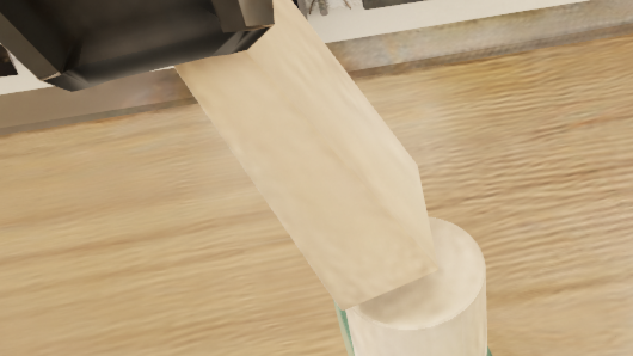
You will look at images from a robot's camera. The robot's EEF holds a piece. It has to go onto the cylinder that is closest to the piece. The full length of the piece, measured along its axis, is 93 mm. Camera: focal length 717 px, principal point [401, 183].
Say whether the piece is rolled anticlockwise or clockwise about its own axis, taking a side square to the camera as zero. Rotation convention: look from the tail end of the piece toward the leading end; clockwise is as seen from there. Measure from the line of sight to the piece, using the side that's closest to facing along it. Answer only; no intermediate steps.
clockwise

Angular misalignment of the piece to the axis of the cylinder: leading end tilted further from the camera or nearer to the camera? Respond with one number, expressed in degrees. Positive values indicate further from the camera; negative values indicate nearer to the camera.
1.4

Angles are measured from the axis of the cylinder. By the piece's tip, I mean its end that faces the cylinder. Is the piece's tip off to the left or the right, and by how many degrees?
The right, 18.6°

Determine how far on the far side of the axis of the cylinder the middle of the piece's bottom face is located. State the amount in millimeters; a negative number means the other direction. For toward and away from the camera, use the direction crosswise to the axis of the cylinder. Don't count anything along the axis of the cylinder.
2.2

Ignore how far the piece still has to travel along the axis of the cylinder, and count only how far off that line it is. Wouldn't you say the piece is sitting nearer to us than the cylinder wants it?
No

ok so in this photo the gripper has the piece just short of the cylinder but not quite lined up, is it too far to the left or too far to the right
too far to the left

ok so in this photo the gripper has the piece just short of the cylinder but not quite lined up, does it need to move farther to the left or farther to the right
farther to the right
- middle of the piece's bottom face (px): [380, 238]
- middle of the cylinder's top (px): [411, 266]
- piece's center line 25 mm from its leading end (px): [320, 158]
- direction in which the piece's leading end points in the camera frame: [0.39, 0.61, 0.69]
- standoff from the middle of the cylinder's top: 7.3 mm
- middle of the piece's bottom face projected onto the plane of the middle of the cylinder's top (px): [383, 262]
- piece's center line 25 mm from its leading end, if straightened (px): [365, 144]
